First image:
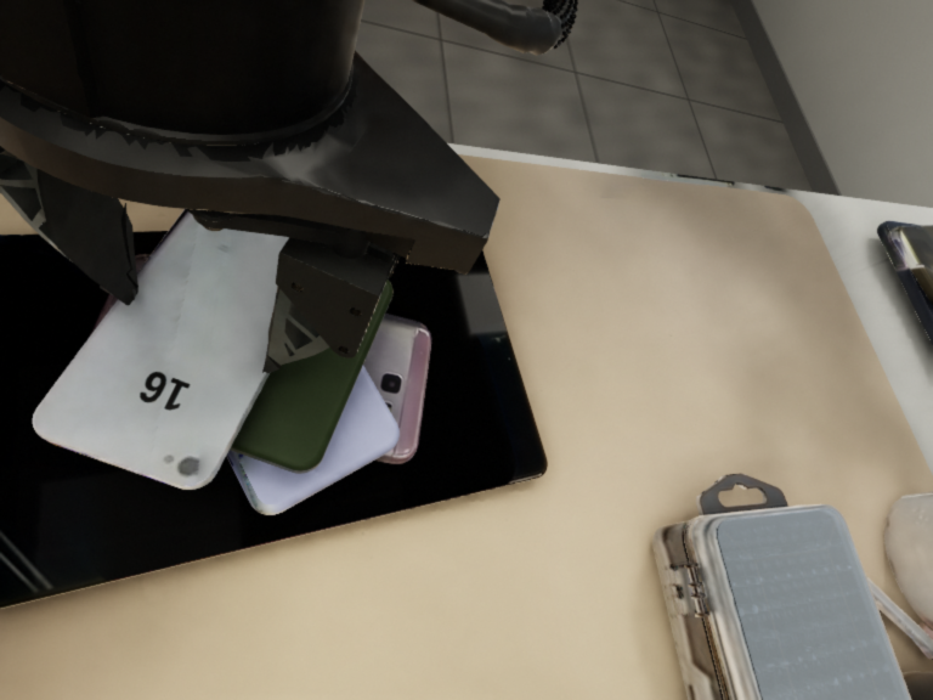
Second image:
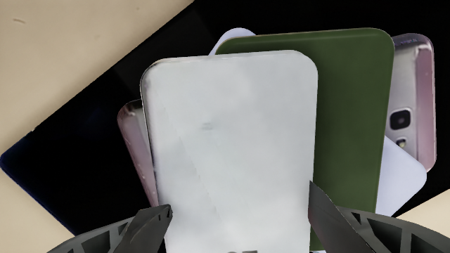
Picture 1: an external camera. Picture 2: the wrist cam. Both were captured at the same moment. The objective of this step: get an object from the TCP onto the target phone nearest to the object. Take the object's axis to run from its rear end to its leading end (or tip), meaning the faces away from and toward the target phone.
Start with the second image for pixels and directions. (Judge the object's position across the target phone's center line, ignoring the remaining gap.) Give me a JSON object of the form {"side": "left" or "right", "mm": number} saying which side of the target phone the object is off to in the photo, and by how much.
{"side": "left", "mm": 30.2}
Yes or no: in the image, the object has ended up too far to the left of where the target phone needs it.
Yes
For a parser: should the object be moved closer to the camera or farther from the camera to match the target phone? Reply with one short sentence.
It should be moved closer to the camera.
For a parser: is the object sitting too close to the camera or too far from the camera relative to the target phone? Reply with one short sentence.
It is too far from the camera.
